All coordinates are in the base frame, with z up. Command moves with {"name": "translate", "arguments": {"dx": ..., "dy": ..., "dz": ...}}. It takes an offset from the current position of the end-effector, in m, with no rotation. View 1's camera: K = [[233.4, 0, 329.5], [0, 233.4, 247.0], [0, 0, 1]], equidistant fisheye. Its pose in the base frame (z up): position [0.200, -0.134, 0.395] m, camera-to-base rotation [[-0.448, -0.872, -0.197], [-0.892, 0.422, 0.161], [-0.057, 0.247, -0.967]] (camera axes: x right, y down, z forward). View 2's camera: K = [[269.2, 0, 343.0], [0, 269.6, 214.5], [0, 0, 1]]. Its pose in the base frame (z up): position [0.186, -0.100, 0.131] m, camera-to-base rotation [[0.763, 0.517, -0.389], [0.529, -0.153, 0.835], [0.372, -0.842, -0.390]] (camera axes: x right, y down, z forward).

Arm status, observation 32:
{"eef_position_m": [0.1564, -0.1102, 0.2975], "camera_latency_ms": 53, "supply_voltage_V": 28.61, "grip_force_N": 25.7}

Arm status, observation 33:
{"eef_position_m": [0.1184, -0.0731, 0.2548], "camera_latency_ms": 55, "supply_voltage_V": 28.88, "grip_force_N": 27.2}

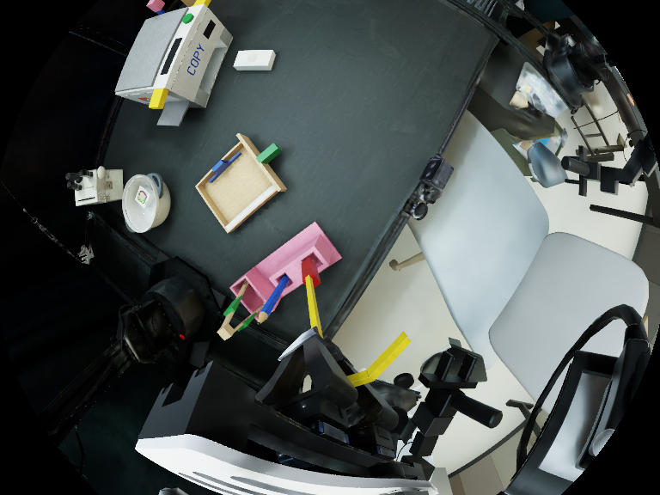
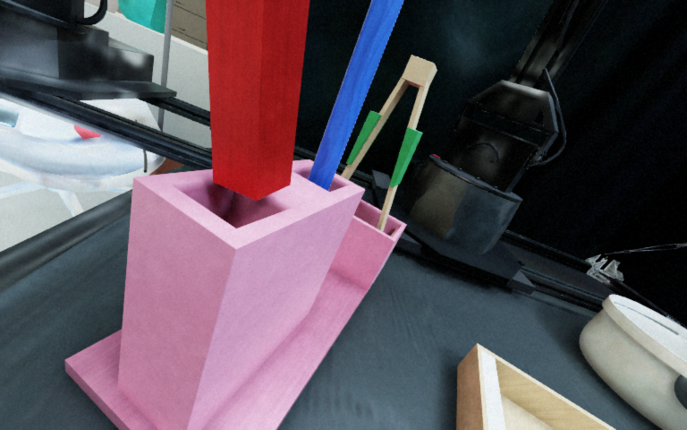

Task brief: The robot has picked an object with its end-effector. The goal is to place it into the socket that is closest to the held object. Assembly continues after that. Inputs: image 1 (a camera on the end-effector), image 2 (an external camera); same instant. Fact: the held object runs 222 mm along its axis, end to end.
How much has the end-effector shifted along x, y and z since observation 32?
[-0.0380, 0.0371, -0.0427]
